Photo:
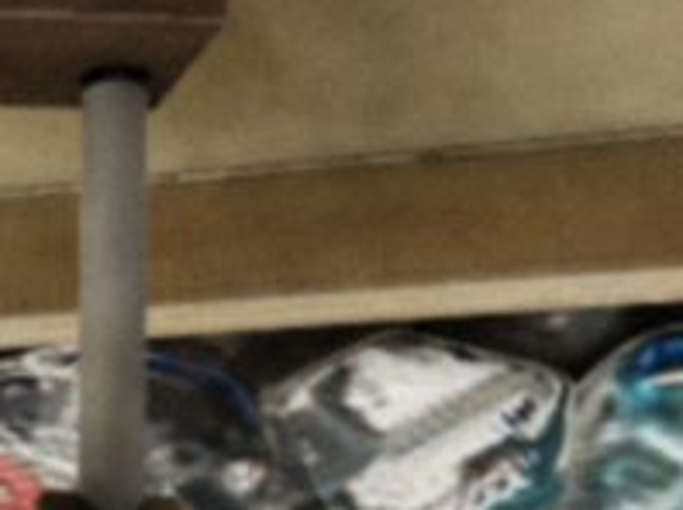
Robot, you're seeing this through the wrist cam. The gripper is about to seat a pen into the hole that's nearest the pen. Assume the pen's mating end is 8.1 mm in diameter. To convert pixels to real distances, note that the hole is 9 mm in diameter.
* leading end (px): (114, 84)
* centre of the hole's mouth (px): (114, 77)
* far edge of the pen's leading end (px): (114, 97)
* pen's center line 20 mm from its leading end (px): (113, 235)
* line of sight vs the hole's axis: 70 degrees
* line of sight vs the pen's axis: 66 degrees
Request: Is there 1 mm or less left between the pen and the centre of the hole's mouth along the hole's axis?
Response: yes
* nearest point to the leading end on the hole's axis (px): (114, 83)
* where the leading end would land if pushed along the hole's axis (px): (114, 78)
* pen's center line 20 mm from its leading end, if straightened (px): (115, 238)
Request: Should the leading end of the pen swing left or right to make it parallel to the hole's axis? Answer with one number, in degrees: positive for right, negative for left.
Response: -1
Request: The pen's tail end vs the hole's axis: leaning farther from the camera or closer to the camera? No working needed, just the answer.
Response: closer
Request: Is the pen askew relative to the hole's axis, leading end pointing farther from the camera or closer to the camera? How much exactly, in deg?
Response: 4 degrees farther
